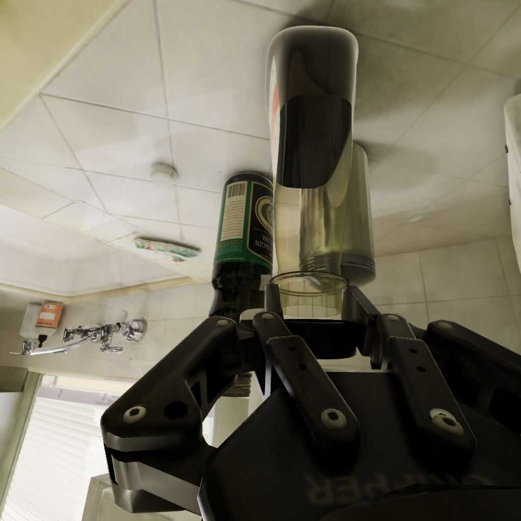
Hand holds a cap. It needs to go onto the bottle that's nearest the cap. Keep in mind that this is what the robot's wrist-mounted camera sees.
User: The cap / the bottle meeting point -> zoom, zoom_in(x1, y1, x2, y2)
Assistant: zoom_in(250, 250, 400, 400)
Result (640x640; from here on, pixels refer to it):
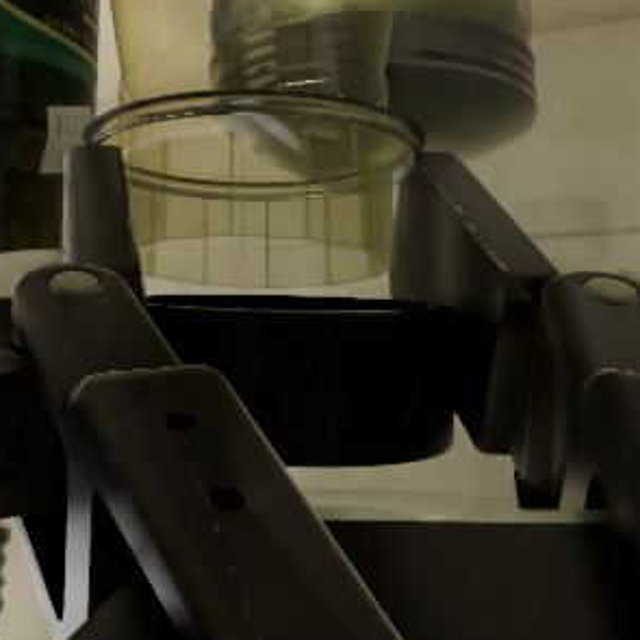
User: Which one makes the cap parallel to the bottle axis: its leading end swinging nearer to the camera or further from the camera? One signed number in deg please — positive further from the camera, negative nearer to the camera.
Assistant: 12
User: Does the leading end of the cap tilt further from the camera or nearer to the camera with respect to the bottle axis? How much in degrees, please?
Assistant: nearer, 12 degrees
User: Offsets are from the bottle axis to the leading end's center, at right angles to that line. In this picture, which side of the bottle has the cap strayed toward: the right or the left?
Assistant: It has strayed toward the right.
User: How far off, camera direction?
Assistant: 4.7 mm too close to the camera.
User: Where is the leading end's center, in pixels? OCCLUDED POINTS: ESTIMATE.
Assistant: (277, 300)
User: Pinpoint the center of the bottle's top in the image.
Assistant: (250, 264)
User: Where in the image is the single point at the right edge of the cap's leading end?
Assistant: (454, 305)
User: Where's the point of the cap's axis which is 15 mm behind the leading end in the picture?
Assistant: (278, 430)
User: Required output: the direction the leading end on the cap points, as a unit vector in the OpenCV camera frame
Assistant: [0.02, -0.99, 0.15]
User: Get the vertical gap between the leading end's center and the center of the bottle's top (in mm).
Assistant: 5.3 mm
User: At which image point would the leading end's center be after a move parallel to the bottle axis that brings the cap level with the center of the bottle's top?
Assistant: (277, 257)
